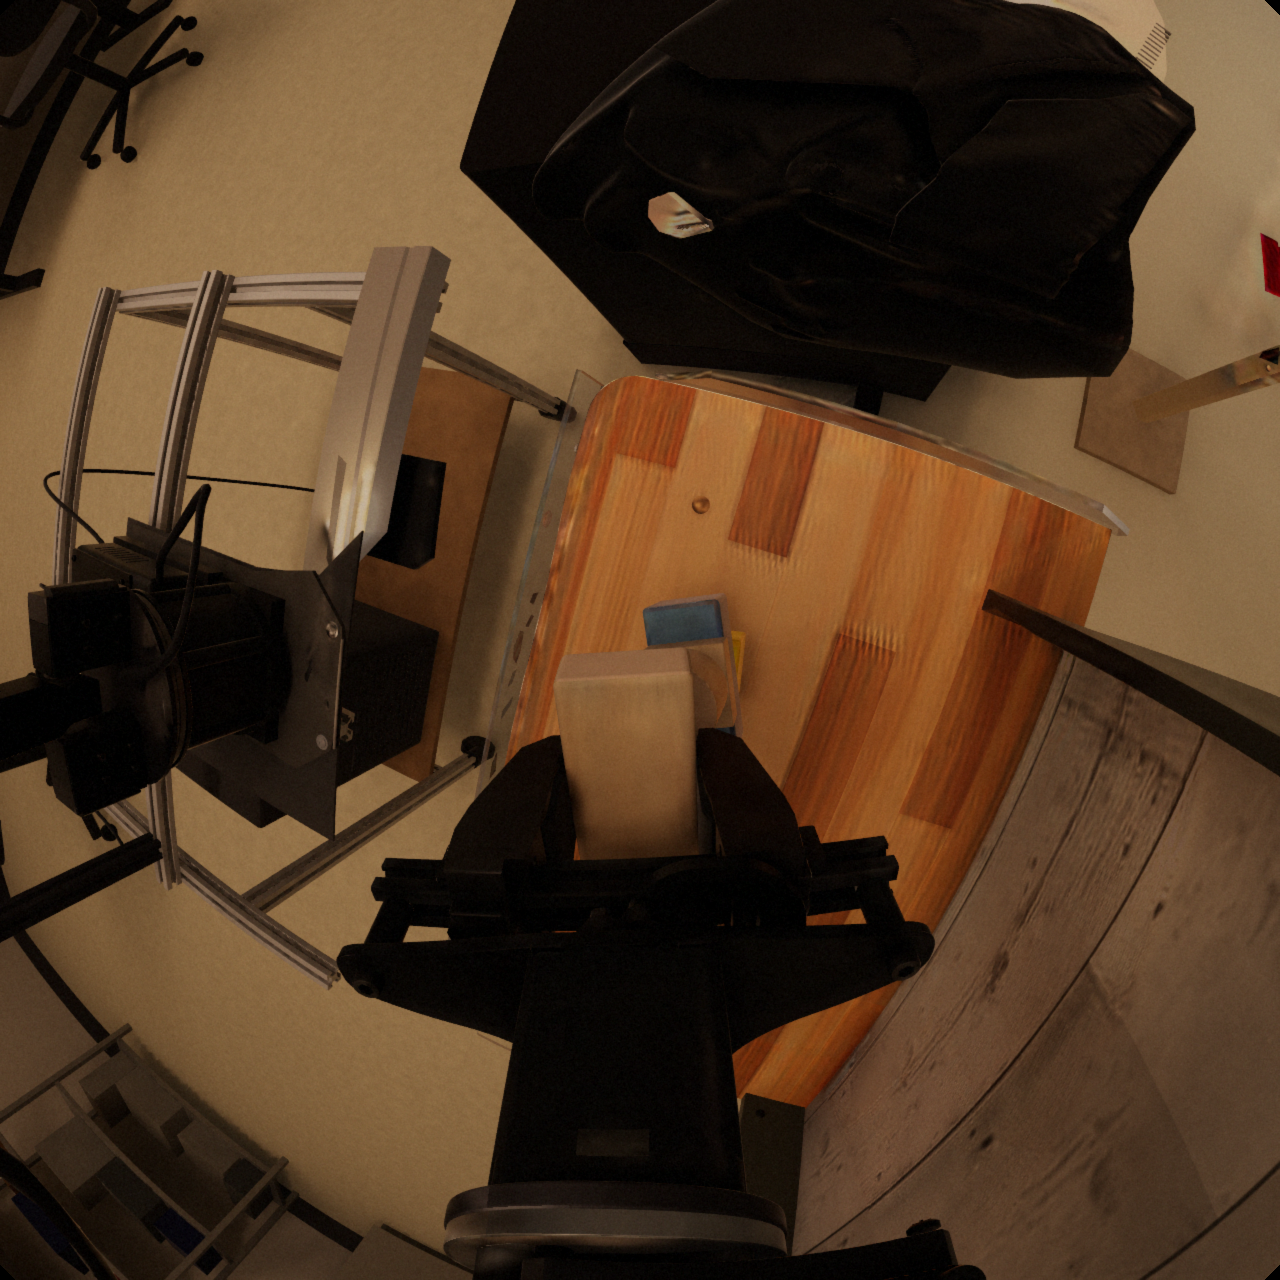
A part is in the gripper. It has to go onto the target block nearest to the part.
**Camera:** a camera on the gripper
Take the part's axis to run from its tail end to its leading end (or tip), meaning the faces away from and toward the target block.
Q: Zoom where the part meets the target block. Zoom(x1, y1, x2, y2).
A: zoom(480, 640, 840, 1000)
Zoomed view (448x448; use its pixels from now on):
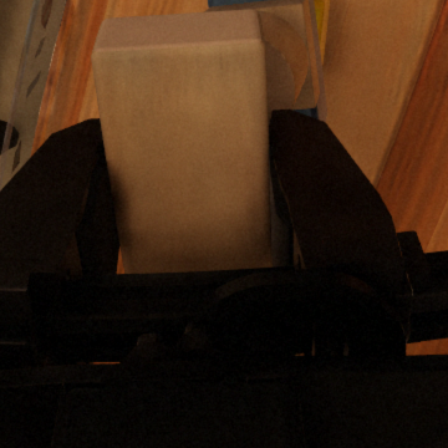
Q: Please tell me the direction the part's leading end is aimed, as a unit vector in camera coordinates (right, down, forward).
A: [0.00, -0.37, 0.93]
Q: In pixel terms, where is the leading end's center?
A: (192, 154)
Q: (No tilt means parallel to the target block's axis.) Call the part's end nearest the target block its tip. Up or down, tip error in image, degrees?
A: Up 13°
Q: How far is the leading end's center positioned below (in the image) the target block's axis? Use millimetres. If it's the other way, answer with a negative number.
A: 2.6
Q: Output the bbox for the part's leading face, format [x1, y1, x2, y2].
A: [100, 5, 268, 272]
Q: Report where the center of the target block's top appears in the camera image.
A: (236, 88)
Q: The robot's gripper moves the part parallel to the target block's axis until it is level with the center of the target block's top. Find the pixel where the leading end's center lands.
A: (233, 98)
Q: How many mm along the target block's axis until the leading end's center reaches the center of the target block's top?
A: 40.4 mm
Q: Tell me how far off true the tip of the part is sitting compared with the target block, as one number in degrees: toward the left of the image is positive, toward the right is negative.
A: 14°
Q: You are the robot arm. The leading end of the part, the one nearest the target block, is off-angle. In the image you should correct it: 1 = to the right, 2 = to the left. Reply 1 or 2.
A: 1
